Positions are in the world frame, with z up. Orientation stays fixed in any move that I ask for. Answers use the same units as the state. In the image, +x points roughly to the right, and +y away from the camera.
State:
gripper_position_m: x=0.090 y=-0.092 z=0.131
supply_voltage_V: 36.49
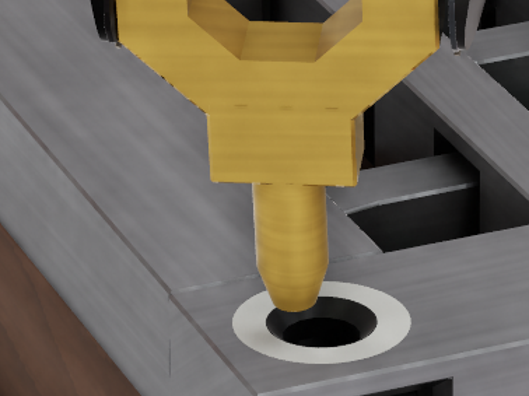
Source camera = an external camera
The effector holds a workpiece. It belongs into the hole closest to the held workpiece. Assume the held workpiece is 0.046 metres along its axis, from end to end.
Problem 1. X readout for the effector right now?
0.090

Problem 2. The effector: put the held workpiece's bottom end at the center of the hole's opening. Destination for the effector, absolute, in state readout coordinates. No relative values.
x=0.093 y=-0.090 z=0.128

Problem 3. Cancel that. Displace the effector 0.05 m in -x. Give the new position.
x=0.040 y=-0.092 z=0.131
